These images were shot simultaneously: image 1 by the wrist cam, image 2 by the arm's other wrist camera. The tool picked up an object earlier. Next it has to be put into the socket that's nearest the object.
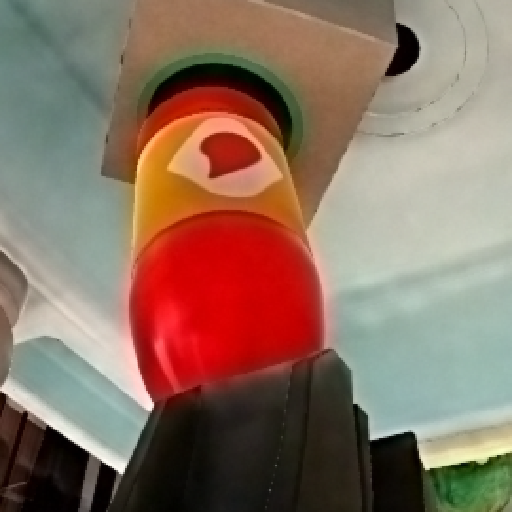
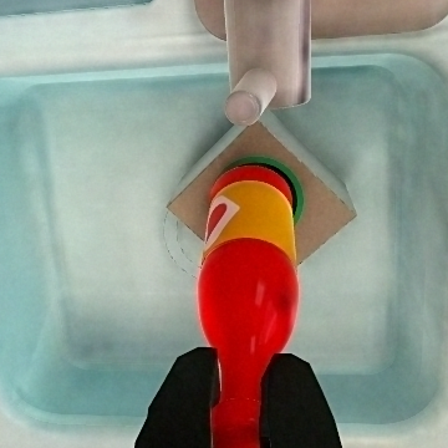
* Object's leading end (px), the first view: [209, 149]
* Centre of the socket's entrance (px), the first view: [218, 126]
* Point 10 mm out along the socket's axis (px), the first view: [212, 152]
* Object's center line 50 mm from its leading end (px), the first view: [224, 292]
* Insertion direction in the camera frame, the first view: [0.05, -0.78, 0.62]
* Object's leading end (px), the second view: [251, 198]
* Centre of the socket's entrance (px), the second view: [256, 201]
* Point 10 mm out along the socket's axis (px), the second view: [255, 209]
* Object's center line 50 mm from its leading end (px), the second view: [248, 281]
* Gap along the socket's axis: 4.8 mm
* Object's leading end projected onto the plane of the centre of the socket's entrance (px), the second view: [251, 194]
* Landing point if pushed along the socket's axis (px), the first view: [212, 136]

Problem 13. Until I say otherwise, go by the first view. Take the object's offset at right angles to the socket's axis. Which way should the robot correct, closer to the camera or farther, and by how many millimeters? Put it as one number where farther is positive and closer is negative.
-3.5 mm

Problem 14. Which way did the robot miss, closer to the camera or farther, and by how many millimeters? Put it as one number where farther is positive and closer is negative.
+3.5 mm

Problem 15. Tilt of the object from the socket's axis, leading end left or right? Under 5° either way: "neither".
Left

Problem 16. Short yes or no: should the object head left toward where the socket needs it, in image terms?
No

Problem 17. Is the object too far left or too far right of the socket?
left

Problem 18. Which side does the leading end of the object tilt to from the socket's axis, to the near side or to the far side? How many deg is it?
Far side, 10°

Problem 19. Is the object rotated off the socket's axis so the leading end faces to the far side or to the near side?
Far side
